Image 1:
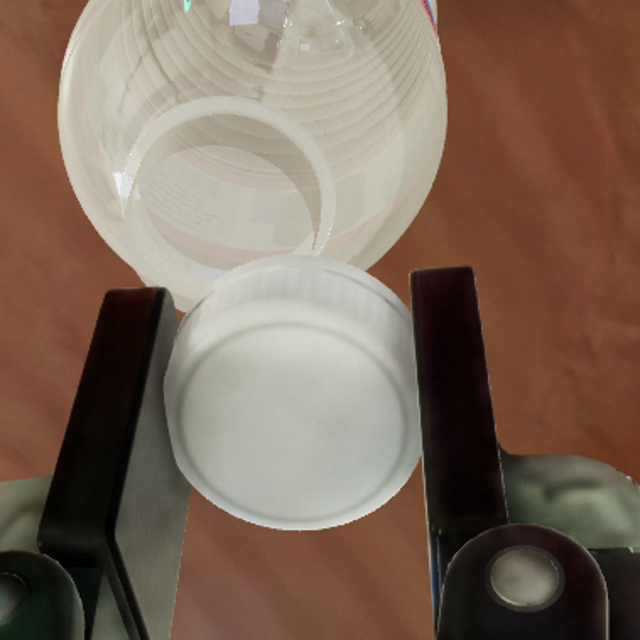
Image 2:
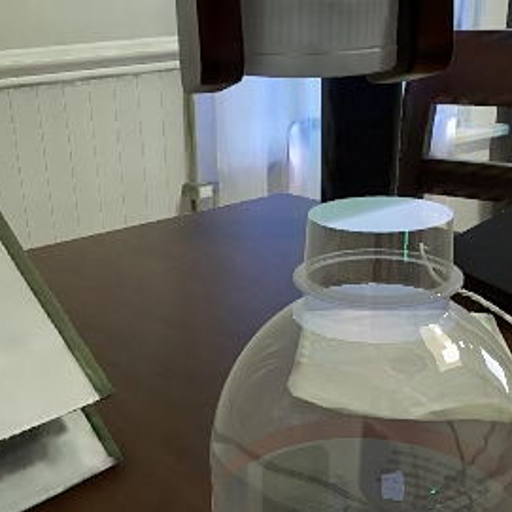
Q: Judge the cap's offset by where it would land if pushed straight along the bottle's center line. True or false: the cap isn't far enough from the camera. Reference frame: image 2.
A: False
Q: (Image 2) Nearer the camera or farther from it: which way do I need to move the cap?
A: Nearer the camera.
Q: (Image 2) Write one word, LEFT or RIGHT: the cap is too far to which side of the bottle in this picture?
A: LEFT
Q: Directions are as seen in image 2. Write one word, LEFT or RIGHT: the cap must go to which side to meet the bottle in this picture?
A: RIGHT
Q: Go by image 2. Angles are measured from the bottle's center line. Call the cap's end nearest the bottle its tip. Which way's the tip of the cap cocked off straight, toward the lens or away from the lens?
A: Away
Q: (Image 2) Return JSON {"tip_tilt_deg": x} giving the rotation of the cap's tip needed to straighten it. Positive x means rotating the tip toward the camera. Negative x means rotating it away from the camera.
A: {"tip_tilt_deg": 2}
